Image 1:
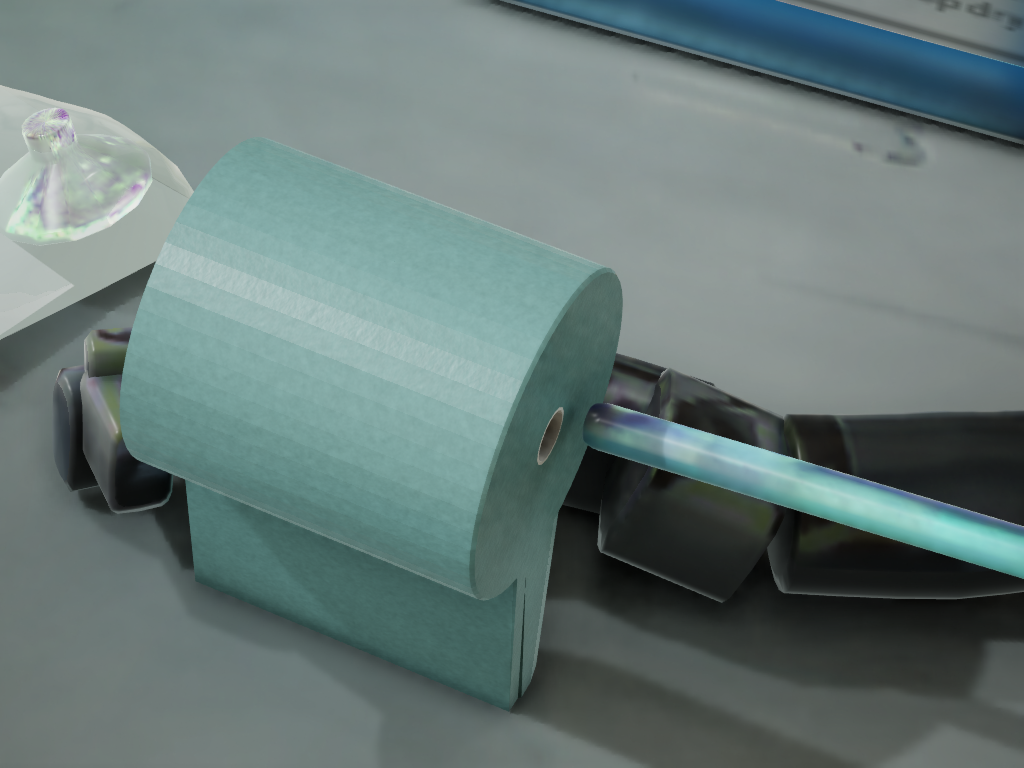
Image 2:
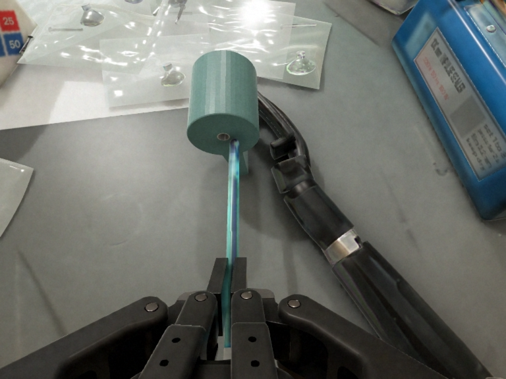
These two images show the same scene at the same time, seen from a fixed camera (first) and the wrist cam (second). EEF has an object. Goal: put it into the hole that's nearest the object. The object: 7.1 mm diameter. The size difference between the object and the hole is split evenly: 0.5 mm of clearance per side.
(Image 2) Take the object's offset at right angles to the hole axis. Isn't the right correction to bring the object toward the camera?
Yes

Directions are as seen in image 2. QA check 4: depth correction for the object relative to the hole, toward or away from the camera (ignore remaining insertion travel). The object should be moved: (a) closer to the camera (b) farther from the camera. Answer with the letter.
a

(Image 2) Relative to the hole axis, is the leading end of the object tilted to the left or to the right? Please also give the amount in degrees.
Right, 1°

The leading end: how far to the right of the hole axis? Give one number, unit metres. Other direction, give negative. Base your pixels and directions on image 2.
0.0079

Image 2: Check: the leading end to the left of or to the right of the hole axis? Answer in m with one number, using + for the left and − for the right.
-0.0079

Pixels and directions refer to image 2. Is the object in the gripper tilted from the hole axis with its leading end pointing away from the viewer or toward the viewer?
Away

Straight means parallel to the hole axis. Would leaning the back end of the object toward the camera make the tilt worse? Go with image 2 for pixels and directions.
Yes
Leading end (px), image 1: [588, 422]
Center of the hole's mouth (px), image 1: [550, 436]
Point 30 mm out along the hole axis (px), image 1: [738, 510]
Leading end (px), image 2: [234, 141]
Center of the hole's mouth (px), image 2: [223, 136]
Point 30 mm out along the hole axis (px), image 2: [222, 173]
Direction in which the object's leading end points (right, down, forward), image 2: [-0.02, -0.86, 0.51]
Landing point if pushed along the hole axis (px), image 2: [234, 137]
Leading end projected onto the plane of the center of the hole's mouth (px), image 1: [570, 415]
